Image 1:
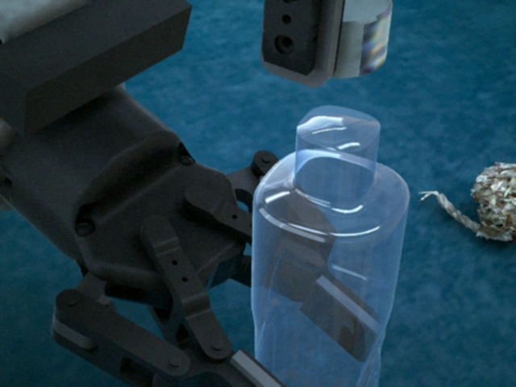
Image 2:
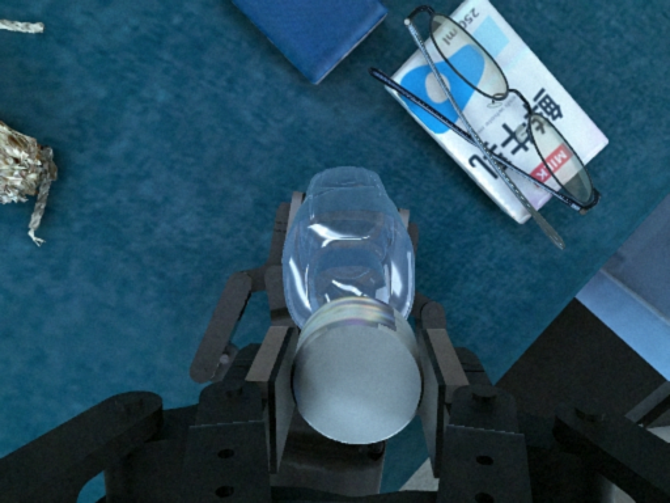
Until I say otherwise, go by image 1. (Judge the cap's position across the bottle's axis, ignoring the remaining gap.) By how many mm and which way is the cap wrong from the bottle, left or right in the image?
4.1 mm left
